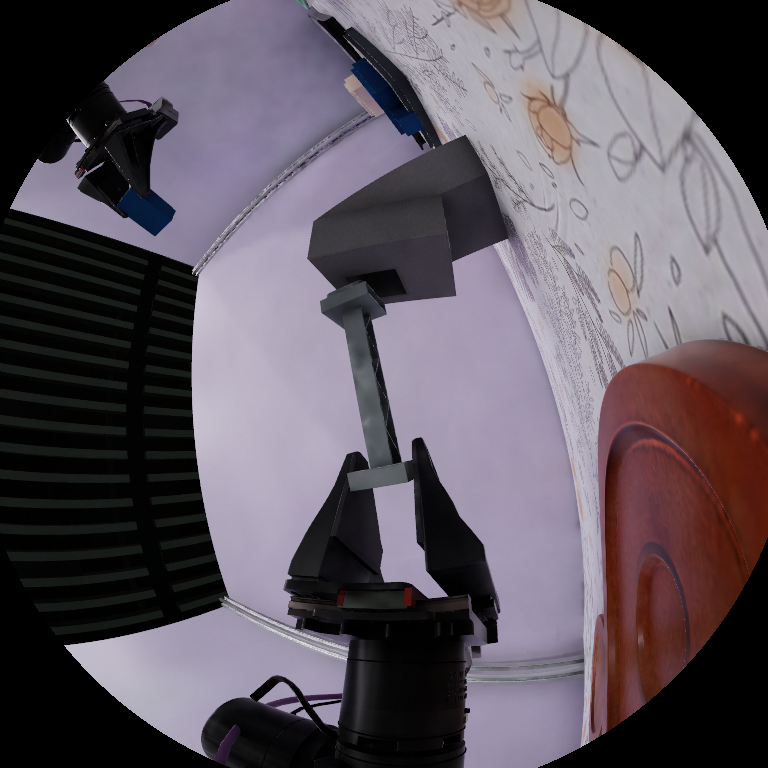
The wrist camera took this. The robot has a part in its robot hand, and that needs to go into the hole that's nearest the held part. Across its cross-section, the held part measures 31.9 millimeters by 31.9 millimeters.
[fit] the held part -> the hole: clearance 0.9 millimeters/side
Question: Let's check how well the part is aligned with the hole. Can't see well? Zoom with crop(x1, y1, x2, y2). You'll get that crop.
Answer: crop(170, 170, 450, 450)
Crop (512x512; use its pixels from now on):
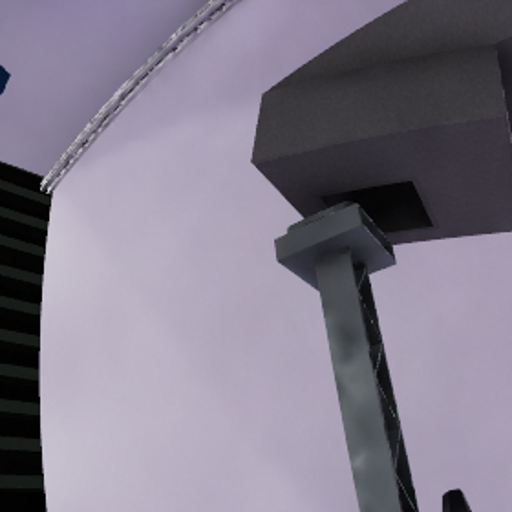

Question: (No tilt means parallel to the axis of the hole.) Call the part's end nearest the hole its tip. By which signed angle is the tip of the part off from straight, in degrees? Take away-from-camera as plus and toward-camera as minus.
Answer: +6°

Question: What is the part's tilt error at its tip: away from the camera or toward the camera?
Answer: The tip is off by 6° away from the camera.

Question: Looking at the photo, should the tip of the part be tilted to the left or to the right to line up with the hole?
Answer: To the right.

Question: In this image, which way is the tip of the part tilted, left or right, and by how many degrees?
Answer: Left, 11 degrees

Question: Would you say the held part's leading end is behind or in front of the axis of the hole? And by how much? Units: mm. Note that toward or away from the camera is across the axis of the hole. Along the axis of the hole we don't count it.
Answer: 1 mm in front

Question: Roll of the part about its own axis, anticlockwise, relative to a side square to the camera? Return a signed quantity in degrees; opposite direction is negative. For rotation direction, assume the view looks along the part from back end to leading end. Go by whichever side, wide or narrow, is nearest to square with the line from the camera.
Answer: 21

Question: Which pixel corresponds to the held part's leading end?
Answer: [333, 230]

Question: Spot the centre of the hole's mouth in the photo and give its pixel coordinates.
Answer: [379, 211]

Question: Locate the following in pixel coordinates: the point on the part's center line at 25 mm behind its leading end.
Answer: [344, 289]

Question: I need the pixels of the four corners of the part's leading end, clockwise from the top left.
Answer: [282, 228], [351, 197], [381, 233], [318, 258]

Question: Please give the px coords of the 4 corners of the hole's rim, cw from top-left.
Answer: [319, 196], [411, 180], [433, 226], [352, 238]

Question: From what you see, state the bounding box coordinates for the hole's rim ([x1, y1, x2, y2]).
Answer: [319, 180, 433, 238]

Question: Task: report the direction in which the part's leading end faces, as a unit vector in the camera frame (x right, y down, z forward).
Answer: [-0.20, -0.94, 0.27]

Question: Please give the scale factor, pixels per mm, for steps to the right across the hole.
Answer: 2.7

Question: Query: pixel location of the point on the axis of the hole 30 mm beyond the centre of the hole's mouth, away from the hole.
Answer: [378, 285]

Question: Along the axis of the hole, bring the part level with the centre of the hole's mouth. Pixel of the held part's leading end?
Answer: [334, 208]

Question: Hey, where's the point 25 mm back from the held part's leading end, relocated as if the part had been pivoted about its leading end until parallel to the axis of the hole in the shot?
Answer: [330, 293]
